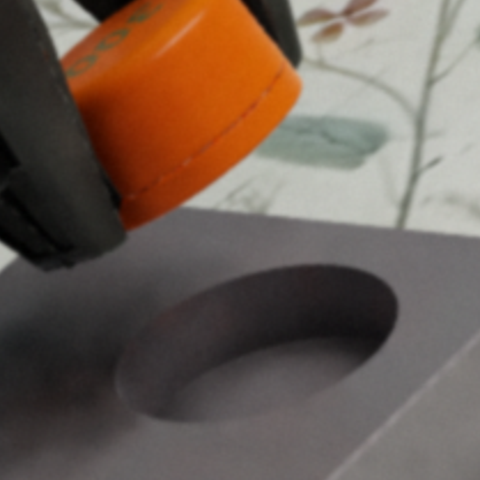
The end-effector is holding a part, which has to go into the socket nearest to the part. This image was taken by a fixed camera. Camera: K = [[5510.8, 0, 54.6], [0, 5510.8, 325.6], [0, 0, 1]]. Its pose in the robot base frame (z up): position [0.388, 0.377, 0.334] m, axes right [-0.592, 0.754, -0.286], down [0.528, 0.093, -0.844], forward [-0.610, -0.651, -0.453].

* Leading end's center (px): (201, 155)
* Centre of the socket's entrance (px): (255, 342)
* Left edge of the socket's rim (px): (115, 386)
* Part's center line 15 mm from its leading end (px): (128, 58)
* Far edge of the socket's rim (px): (235, 278)
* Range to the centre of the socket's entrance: 67.7 cm
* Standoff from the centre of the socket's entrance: 27.4 mm
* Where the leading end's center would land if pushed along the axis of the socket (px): (263, 347)
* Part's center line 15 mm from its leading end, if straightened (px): (167, 47)

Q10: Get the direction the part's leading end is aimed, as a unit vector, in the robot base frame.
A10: [-0.09, 0.36, -0.93]

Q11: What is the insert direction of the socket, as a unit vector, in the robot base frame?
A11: [0.00, 0.00, -1.00]

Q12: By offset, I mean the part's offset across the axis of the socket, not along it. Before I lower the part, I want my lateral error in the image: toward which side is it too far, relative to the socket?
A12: The right.

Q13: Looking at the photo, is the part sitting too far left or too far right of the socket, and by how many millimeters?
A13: Too far right, 0.6 mm

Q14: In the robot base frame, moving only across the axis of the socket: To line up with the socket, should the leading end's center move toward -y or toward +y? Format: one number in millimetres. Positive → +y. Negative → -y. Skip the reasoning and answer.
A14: -1.9

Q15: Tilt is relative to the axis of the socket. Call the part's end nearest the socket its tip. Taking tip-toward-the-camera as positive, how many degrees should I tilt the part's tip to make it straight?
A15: -12 degrees

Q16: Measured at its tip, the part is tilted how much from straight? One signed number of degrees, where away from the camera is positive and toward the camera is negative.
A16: -12°

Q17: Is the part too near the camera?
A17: Yes

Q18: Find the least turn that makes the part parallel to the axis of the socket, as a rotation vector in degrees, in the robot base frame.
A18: [-21, -5, 0]
